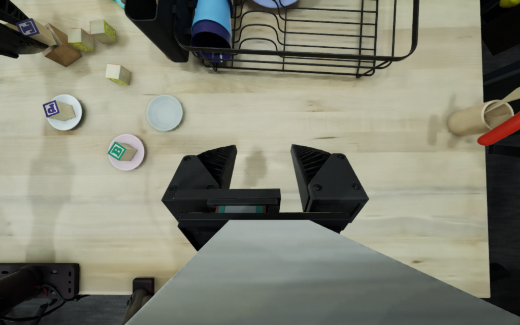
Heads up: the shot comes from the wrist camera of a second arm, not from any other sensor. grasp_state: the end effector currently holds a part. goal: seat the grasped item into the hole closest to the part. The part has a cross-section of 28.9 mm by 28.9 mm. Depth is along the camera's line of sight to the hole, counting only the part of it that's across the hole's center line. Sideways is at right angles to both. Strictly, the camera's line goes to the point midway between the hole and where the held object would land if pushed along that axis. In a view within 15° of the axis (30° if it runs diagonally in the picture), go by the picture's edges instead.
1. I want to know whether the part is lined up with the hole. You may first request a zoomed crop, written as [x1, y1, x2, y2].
[0, 0, 100, 100]
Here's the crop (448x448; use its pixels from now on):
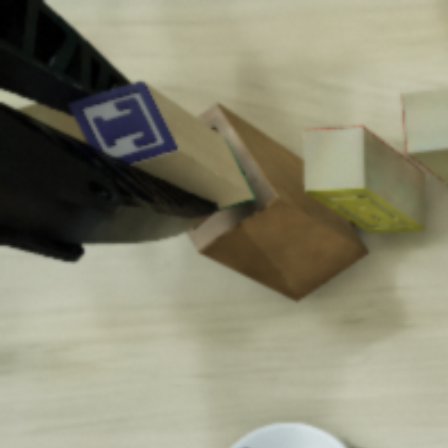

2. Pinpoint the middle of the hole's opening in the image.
(204,171)

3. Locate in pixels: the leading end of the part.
(207,179)

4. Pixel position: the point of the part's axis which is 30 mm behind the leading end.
(122,125)

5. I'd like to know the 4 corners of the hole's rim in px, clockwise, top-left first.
(159,162), (214,125), (249,179), (194,216)

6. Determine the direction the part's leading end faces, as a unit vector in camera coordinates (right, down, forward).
[-0.13, -0.01, 0.99]

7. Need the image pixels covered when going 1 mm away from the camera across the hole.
2.1

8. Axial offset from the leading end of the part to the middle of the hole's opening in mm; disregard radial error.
9.4 mm

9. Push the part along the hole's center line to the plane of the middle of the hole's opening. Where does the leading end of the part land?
(234,194)

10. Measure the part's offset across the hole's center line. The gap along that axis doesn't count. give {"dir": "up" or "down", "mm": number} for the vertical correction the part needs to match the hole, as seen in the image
{"dir": "up", "mm": 2.4}

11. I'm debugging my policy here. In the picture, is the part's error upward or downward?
Downward

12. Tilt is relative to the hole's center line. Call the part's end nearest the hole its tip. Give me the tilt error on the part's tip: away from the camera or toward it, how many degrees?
Away from the camera, 8°

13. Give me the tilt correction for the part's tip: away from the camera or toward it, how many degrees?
Toward the camera, 8°

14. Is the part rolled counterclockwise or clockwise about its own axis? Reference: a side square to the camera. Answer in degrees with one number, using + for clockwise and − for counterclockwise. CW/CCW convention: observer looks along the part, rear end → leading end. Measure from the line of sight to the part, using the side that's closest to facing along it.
34

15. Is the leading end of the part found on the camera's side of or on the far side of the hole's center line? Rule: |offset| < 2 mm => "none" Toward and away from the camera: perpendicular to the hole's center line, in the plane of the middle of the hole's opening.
Camera's side

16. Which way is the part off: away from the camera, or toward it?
toward

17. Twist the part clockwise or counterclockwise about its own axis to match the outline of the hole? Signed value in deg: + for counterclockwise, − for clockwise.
10

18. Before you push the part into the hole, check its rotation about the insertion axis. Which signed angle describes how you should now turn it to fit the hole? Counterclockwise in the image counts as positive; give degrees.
+10°
